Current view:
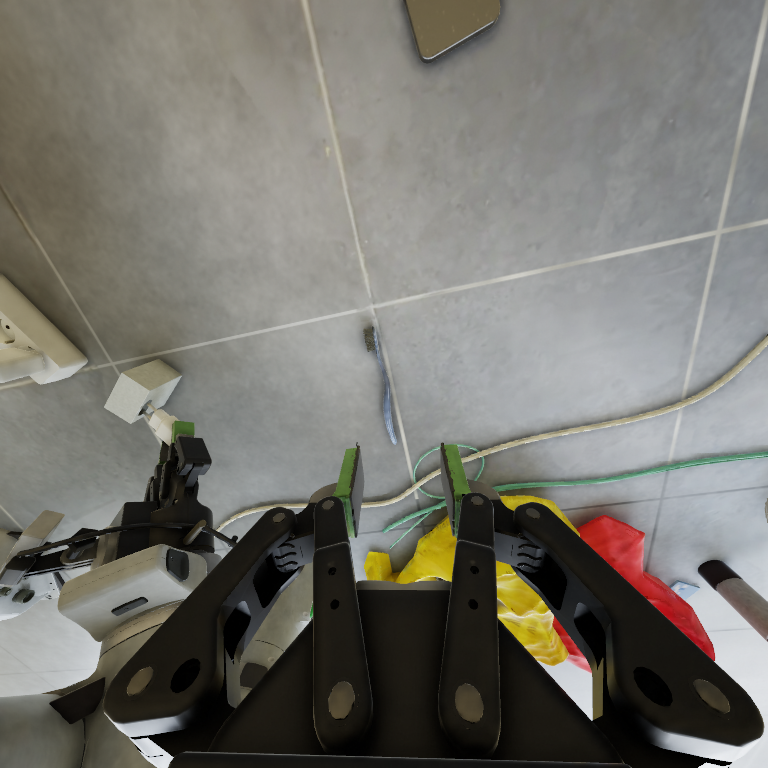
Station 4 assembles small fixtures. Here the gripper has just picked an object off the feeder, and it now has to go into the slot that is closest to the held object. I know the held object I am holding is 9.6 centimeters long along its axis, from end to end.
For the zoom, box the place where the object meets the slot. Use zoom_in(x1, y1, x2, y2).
zoom_in(120, 360, 220, 460)
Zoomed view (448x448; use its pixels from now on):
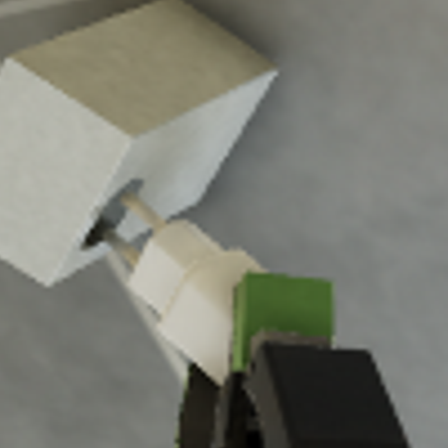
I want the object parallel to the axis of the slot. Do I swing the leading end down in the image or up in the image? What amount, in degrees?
down, 8°
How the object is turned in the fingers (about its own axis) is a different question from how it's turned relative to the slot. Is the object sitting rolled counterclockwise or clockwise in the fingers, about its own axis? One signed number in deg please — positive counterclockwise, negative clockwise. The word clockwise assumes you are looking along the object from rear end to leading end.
3
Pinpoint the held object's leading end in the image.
[116, 214]
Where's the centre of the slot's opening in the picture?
[112, 214]
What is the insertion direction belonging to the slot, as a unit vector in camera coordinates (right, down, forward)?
[-0.75, -0.62, -0.22]
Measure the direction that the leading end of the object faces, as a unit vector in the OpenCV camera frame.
[-0.74, -0.68, -0.03]
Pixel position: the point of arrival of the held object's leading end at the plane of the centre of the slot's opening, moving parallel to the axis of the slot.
[113, 213]
